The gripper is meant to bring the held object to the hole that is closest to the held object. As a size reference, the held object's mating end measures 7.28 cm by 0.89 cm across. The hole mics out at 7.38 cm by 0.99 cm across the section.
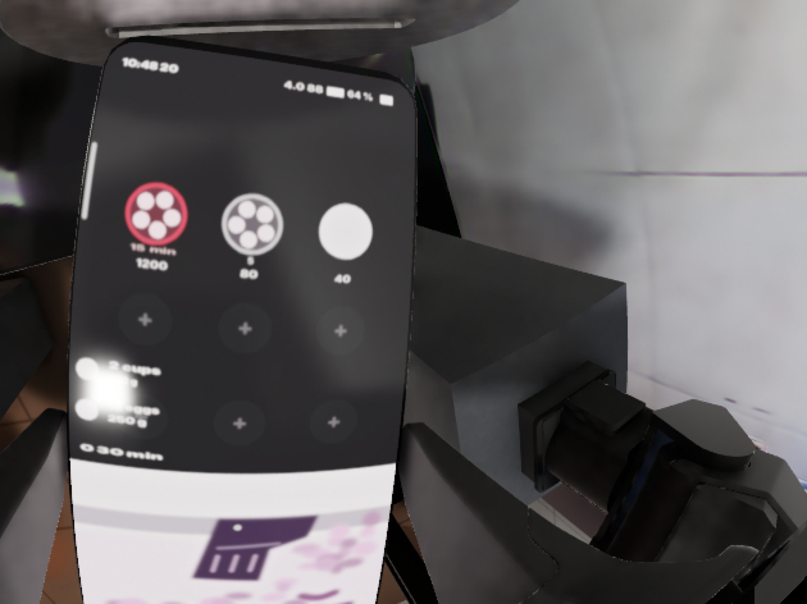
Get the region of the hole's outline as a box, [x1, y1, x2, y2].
[107, 18, 413, 37]
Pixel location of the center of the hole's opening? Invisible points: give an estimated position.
(266, 25)
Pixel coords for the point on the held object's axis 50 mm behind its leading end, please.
(248, 280)
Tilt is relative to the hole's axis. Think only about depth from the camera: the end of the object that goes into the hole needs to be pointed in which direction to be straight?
Toward the camera
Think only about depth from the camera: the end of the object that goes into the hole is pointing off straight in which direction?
Away from the camera
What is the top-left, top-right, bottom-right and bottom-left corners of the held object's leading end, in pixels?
(128, 28), (403, 71), (390, 82), (131, 43)
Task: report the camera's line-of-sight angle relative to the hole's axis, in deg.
75°
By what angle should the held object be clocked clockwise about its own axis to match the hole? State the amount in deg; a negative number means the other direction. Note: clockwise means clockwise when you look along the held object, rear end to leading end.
-1
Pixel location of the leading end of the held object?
(268, 55)
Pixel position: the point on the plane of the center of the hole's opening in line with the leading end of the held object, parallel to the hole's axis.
(266, 25)
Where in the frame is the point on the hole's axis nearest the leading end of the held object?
(268, 55)
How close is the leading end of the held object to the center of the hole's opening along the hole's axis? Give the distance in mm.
7 mm
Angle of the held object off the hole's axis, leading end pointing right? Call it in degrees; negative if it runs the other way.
+9
